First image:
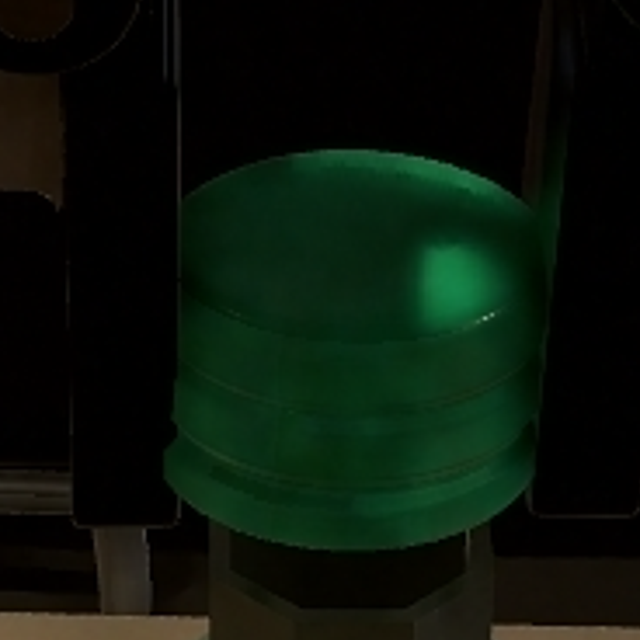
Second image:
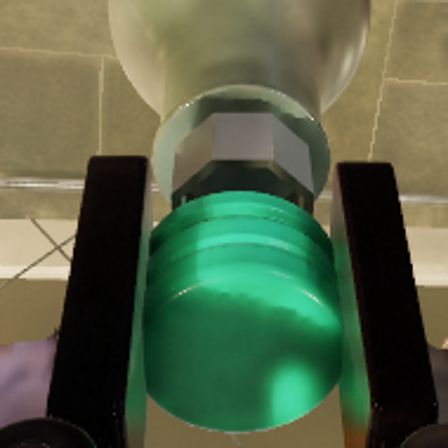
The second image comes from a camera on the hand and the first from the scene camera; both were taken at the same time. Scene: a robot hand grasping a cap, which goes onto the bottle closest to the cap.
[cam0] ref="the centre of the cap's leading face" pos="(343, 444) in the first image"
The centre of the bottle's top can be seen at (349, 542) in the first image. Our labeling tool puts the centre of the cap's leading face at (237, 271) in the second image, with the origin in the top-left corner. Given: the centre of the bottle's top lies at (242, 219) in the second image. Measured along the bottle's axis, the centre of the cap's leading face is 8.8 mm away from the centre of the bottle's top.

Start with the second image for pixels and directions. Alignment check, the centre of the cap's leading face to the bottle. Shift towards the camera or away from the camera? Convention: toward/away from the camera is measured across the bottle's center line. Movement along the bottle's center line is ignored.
towards

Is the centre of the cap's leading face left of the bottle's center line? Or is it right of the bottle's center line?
left
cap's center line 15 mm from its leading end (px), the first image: (353, 243)
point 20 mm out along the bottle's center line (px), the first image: (356, 282)
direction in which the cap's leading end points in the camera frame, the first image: [0.04, 0.80, 0.60]
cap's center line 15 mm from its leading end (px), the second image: (240, 356)
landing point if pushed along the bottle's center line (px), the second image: (237, 229)
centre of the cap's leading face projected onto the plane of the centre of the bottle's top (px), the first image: (340, 556)

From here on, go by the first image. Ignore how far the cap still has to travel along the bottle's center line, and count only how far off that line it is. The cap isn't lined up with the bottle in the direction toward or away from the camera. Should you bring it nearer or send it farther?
Farther

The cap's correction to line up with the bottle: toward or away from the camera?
Away

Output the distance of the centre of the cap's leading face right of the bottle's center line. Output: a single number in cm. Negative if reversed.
-0.06
